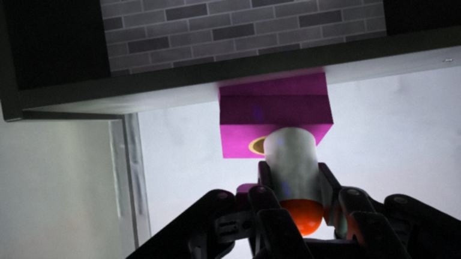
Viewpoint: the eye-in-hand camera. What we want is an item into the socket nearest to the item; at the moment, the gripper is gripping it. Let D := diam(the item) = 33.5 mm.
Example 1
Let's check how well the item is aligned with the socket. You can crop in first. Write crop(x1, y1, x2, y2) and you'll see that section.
crop(170, 50, 360, 240)
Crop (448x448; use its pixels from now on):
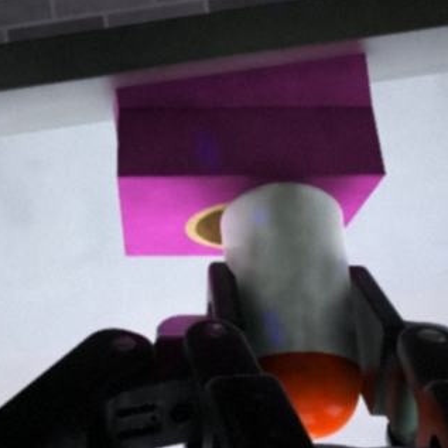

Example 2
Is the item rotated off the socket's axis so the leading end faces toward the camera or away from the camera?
Away

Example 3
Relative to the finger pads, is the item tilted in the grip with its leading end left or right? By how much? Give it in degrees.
0 degrees

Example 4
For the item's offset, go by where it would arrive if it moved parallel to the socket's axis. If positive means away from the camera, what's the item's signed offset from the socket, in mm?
-24 mm

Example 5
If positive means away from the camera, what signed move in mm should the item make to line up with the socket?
+24 mm

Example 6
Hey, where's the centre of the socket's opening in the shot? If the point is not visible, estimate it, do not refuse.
(251, 226)

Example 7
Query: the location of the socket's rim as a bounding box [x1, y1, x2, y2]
[195, 203, 308, 246]

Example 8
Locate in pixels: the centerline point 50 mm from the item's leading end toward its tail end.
(299, 389)

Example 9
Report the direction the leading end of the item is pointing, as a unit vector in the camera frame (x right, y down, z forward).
[0.04, -0.80, 0.60]

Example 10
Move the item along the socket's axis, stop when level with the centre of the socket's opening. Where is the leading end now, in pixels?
(277, 192)

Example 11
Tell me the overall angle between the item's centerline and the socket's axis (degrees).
11 degrees

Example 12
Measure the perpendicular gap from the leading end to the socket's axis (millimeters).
26 mm
